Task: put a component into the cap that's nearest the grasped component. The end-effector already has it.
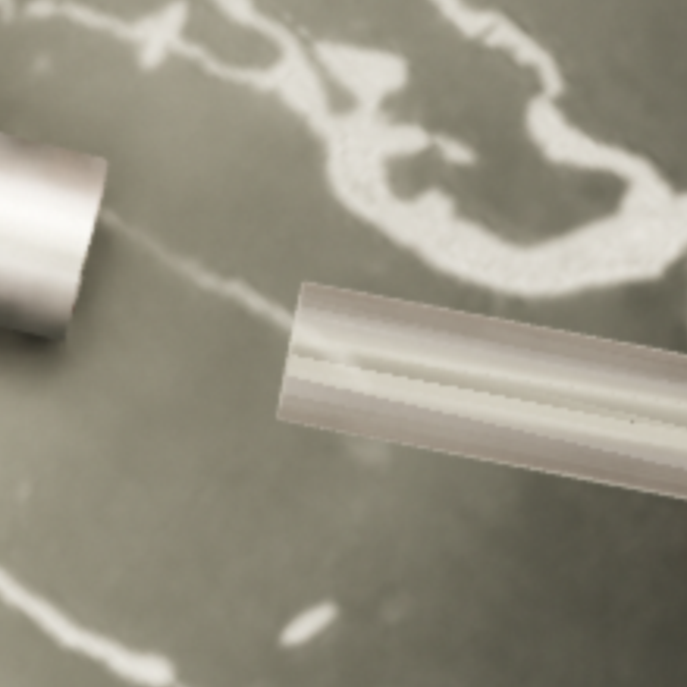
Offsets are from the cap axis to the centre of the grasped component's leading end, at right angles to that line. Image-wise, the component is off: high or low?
Low

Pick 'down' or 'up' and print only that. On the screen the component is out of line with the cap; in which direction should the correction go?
up

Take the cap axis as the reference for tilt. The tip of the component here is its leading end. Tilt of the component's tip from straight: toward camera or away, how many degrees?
Away, 6°

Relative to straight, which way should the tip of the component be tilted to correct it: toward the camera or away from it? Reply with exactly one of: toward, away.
toward

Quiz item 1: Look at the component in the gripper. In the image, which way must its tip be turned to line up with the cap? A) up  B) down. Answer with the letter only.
A
